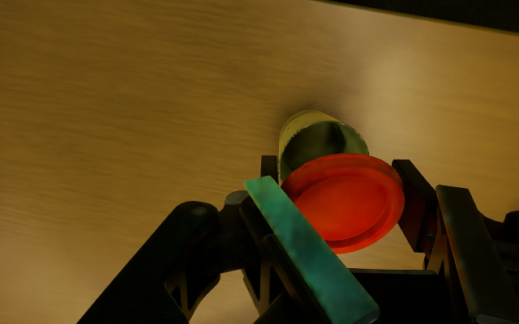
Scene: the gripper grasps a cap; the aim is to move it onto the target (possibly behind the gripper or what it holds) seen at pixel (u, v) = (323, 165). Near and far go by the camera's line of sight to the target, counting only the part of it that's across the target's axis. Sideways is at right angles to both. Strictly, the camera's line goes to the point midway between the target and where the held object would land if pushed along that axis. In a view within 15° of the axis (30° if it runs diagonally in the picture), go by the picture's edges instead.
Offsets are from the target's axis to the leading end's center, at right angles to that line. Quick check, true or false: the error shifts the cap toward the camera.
False

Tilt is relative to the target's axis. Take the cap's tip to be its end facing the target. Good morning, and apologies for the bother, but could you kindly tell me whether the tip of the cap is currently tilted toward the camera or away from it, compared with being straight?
Toward

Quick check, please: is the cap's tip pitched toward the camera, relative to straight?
Yes
